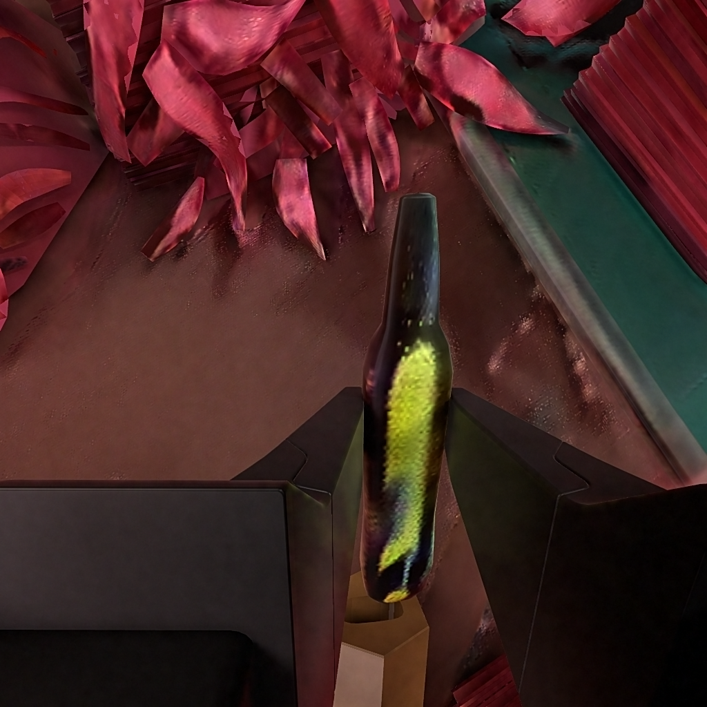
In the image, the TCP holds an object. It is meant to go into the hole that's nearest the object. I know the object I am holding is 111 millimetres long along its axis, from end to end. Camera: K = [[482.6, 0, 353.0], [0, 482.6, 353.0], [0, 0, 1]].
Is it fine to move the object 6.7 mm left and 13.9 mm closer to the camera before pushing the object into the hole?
Not yet. That move goes the wrong way. Tilt the object's back end 18 degrees farther from the camera, pivoting on its leading end. Shift the object 6.7 mm left and 13.9 mm farther from the camera. Then guide it straight in.

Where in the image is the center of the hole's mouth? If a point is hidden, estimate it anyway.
[370, 608]

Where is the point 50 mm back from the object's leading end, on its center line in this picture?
[402, 463]

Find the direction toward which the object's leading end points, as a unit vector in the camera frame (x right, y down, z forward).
[0.00, 0.87, 0.50]

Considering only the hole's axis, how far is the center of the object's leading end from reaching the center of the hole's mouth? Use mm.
16.8 mm

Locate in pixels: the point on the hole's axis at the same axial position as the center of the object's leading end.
[373, 562]

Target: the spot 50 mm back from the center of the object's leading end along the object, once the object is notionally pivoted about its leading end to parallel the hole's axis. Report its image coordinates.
[404, 429]

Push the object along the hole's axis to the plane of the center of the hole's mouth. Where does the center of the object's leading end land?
[390, 644]
